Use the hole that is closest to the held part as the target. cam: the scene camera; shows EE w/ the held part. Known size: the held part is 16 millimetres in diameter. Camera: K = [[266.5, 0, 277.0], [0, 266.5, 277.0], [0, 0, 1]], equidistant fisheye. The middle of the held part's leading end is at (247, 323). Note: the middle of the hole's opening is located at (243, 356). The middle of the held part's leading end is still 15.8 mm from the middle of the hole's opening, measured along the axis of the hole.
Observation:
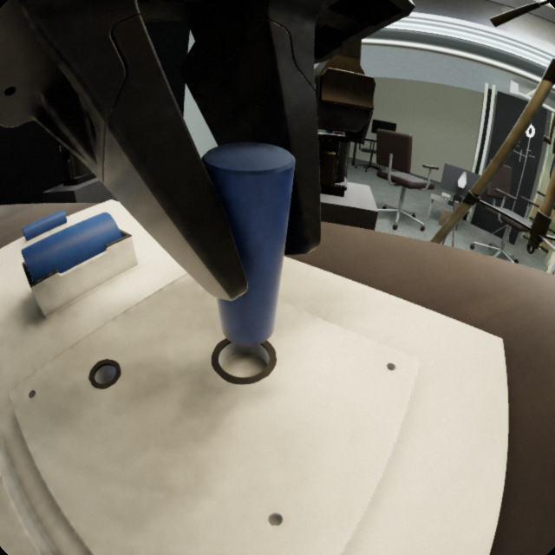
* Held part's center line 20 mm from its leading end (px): (247, 275)
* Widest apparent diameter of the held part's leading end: 55 px
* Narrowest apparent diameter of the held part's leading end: 45 px
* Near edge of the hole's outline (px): (244, 377)
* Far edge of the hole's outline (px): (243, 338)
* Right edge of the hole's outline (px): (269, 355)
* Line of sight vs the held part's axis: 34°
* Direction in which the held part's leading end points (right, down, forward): [-0.08, 0.70, 0.71]
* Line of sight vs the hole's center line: 40°
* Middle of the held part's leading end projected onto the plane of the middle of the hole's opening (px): (249, 357)
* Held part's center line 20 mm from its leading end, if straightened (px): (246, 264)
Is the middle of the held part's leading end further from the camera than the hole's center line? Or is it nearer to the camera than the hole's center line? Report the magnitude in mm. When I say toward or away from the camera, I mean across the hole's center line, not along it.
1 mm nearer
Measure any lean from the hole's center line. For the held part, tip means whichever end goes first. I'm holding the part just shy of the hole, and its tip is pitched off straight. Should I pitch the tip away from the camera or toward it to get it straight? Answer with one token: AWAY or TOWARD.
TOWARD
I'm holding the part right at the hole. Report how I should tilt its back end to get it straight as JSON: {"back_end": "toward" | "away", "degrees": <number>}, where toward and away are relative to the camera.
{"back_end": "away", "degrees": 12}
